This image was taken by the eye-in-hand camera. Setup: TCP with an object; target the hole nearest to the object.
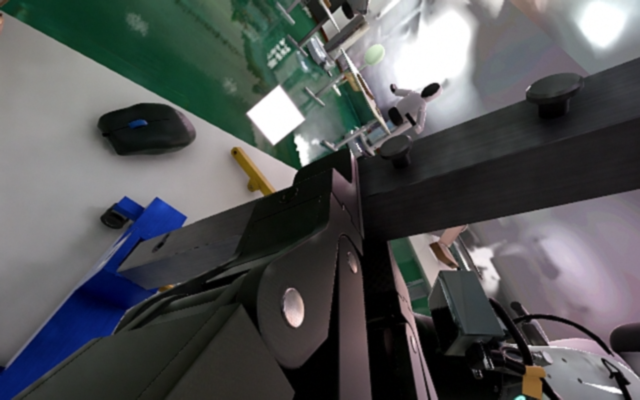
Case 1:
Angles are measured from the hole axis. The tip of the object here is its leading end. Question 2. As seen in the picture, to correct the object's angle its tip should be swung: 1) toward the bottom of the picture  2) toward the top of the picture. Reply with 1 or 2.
1

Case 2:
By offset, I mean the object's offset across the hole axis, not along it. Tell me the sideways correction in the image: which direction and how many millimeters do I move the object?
Right, 2 mm

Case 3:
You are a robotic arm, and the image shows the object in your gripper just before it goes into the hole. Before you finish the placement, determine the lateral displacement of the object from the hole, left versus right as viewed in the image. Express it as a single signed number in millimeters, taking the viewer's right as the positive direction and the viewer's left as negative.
-2 mm

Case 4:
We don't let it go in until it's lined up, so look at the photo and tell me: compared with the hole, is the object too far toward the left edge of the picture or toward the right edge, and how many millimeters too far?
Toward the left edge, 2 mm

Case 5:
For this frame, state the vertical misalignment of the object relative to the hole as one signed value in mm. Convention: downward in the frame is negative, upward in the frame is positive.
-11 mm

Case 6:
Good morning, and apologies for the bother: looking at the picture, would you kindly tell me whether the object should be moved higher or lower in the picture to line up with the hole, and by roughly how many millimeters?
Higher, by 11 mm

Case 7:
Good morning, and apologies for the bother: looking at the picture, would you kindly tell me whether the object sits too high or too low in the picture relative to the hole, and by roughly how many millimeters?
Too low, by 11 mm

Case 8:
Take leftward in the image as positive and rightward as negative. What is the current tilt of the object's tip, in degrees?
7.8°
